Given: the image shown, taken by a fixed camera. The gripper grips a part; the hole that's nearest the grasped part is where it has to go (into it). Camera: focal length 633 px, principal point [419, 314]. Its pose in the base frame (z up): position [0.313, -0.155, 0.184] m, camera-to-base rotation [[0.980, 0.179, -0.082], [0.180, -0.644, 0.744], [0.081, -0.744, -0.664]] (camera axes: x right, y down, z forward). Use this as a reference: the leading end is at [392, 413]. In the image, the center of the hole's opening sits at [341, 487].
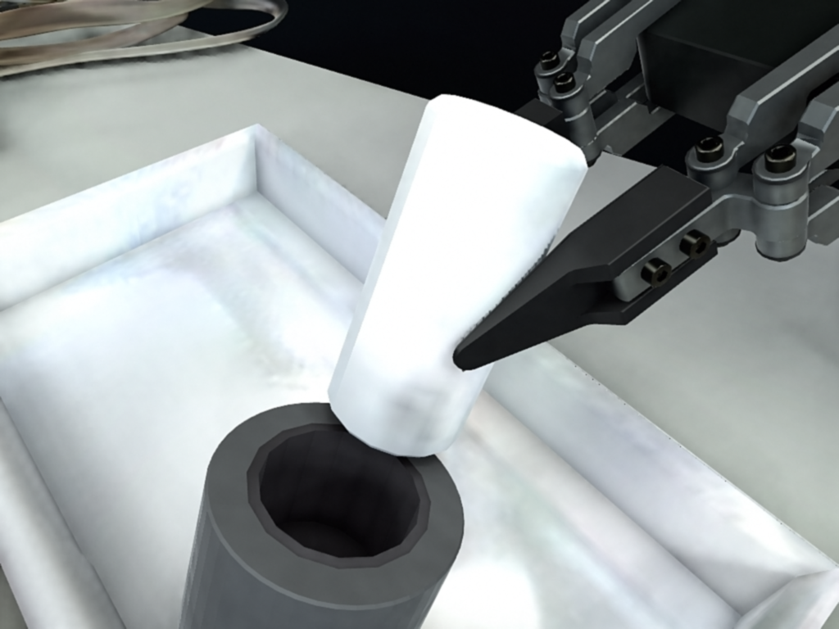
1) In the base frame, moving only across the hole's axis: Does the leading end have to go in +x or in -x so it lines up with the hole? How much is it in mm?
5 mm -x
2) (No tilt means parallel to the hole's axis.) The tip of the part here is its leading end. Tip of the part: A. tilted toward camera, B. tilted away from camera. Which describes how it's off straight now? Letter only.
A
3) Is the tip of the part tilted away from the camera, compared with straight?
No
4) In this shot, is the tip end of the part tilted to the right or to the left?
It's tilted to the left.
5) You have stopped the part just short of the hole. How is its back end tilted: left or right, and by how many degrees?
Right, 1.9°
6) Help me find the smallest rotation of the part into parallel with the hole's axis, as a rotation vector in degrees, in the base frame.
[2, -2, 0]
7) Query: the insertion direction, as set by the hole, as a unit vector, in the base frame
[-0.18, -0.23, -0.96]
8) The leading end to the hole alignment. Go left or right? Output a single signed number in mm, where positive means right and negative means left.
-5
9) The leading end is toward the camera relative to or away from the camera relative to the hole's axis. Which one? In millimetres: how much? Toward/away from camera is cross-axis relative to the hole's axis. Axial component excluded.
28 mm away
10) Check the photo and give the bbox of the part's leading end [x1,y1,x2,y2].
[328, 372, 453, 461]
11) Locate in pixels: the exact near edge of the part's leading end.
[378, 454]
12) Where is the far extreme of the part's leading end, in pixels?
[403, 379]
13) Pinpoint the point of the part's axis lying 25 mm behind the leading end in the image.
[424, 335]
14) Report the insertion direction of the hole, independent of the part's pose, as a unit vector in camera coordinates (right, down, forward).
[-0.30, 0.82, 0.48]
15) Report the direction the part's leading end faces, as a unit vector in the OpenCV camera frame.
[-0.33, 0.83, 0.44]
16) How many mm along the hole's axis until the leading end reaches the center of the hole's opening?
2 mm
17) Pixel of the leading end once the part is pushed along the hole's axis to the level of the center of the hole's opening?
[389, 420]
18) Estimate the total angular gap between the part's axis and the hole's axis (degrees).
3.1
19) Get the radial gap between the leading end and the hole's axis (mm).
28
